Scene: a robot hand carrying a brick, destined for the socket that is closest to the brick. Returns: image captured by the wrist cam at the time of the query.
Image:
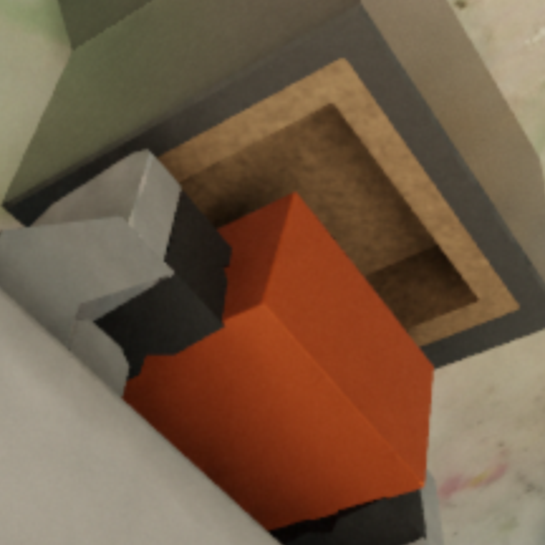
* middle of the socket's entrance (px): x=291, y=265
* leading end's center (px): x=274, y=302
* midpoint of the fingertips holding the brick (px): x=255, y=345
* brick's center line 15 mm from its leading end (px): x=252, y=384
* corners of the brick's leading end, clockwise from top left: x=135, y=269, x=298, y=190, x=411, y=335, x=255, y=393
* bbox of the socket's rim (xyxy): [90, 102, 479, 386]
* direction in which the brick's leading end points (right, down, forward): [0.11, -0.67, 0.74]
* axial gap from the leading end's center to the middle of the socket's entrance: 2.0 mm
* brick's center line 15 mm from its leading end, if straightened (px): x=263, y=391
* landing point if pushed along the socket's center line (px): x=276, y=291
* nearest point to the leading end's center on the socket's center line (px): x=290, y=276
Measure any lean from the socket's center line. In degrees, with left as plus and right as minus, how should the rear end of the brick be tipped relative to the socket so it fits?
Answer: -6°
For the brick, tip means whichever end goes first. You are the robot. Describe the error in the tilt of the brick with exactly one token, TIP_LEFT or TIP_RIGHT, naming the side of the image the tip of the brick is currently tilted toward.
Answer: TIP_RIGHT
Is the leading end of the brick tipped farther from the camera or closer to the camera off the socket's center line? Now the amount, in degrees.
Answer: 3° farther
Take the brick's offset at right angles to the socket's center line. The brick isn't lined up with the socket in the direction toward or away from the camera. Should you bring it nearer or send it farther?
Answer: Nearer
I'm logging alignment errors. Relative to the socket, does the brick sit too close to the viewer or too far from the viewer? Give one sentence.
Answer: It sits too far from the viewer.
